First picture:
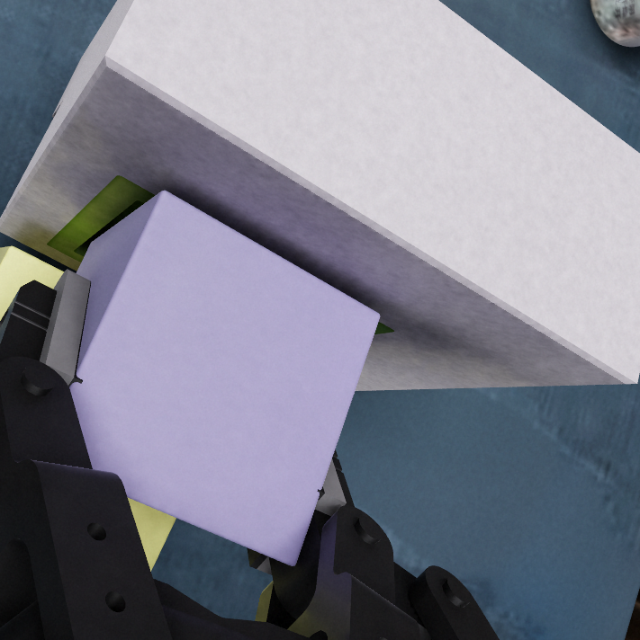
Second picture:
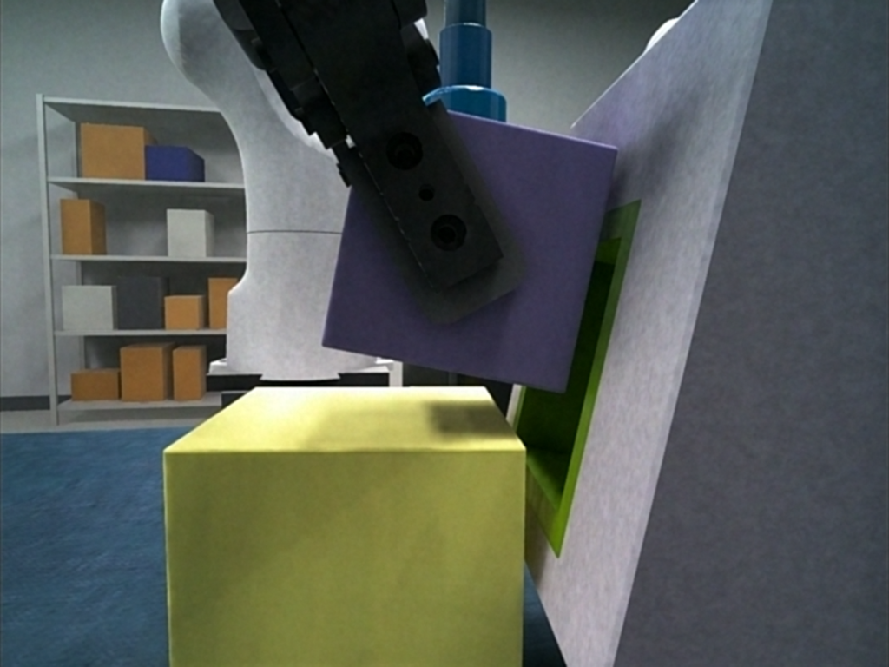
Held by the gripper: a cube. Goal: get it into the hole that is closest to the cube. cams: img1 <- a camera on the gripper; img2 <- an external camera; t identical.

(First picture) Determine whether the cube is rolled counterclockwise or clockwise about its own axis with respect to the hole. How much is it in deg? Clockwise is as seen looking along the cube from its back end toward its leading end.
Clockwise, 0.3 degrees
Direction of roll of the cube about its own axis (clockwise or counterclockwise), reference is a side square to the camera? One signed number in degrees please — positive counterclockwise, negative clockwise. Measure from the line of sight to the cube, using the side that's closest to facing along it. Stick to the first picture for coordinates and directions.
-19.0
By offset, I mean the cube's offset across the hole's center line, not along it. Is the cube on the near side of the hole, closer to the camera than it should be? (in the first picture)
Yes
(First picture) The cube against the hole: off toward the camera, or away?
toward the camera
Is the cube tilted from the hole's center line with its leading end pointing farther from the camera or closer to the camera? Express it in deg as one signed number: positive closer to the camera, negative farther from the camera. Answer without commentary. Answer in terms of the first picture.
0.5
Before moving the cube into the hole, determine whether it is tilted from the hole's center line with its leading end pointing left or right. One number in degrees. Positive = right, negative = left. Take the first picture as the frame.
0.3
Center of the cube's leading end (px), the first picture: (223, 274)
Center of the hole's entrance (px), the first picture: (201, 283)
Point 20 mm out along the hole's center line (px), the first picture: (169, 357)
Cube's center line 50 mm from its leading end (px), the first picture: (129, 497)
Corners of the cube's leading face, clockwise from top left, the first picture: (91, 241), (163, 187), (382, 314), (264, 333)
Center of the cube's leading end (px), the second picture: (562, 274)
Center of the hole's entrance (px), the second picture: (557, 360)
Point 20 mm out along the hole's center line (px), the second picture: (475, 343)
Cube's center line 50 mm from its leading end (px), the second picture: (356, 231)
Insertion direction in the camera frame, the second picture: [0.98, 0.20, 0.06]
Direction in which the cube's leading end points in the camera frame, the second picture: [0.98, 0.19, 0.06]
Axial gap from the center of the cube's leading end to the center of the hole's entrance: 2.5 mm
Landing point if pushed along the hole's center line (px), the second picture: (573, 276)
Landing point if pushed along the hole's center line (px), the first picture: (227, 263)
